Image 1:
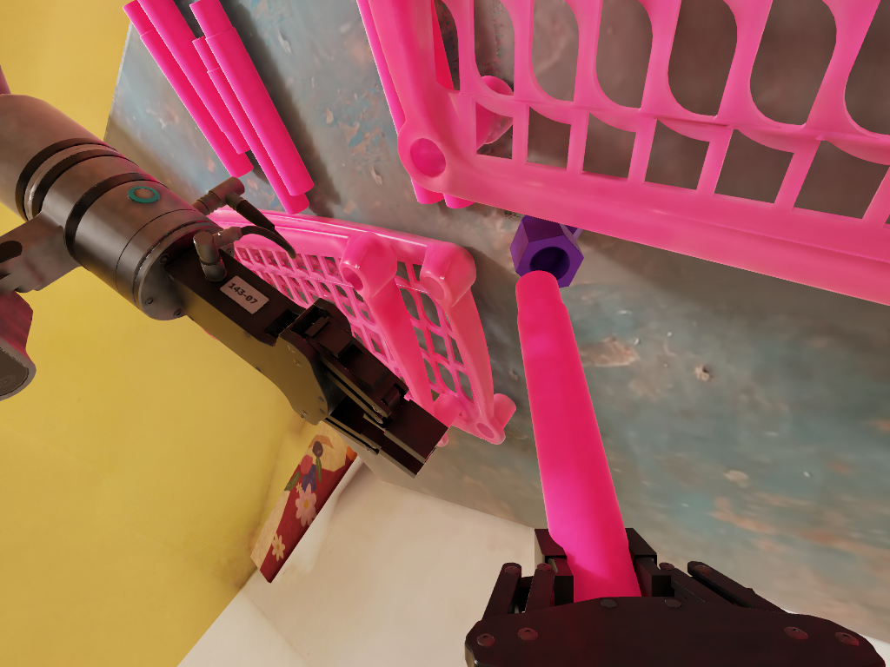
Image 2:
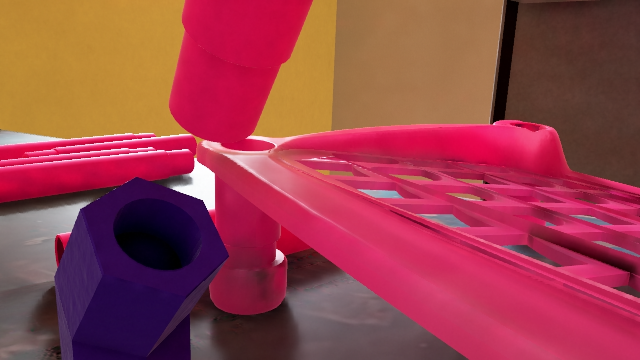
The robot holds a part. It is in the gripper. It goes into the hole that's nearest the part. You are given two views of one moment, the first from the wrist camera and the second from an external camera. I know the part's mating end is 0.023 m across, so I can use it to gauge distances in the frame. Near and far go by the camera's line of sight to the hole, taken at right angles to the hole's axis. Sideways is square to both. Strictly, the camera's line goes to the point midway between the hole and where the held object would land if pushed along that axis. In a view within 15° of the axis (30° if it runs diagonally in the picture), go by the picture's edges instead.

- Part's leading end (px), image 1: (536, 286)
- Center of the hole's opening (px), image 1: (549, 264)
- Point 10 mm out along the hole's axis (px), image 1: (552, 273)
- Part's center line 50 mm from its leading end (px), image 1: (550, 353)
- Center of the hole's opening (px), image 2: (159, 232)
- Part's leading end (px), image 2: (213, 114)
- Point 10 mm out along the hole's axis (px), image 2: (172, 209)
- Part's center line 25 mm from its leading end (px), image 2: (239, 30)
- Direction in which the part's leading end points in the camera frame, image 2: [-0.37, 0.68, 0.64]
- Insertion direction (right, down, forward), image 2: [-0.50, 0.66, 0.56]
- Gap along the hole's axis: 33.0 mm
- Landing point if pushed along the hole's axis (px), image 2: (170, 196)
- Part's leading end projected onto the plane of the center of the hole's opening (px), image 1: (527, 258)
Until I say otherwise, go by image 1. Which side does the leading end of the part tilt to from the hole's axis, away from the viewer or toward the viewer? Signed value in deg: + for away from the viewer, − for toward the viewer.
-8
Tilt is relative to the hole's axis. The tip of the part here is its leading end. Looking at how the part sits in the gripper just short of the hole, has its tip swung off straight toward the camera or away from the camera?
Its tip has swung 8° toward the camera.
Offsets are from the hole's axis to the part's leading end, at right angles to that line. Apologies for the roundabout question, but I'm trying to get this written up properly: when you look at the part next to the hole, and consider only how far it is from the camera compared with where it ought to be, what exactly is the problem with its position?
It's too close to the camera
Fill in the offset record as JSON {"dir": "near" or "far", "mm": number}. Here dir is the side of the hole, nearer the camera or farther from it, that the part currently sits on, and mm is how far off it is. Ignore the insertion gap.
{"dir": "near", "mm": 9.6}
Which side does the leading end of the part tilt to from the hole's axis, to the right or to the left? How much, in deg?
Right, 4°
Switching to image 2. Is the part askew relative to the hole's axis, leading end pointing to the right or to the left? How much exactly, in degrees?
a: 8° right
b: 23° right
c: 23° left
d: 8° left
a
